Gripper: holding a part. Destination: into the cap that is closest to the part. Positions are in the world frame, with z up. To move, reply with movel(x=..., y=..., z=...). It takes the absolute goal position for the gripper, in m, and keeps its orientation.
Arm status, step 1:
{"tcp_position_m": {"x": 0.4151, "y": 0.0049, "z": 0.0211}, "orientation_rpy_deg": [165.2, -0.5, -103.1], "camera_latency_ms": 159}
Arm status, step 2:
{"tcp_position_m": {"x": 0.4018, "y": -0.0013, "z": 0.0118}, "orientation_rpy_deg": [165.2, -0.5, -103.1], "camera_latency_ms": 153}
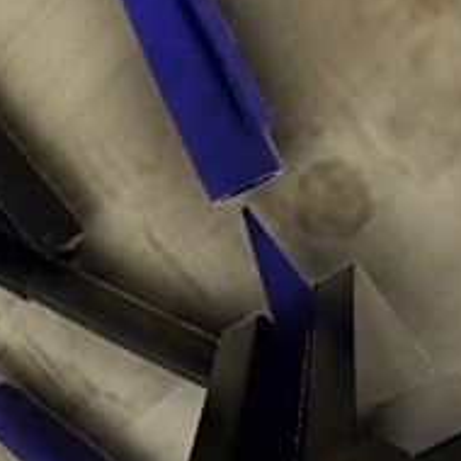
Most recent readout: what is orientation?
[165.2, -0.5, -103.1]

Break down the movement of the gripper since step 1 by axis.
{"x": -0.0133, "y": -0.0062, "z": -0.0093}
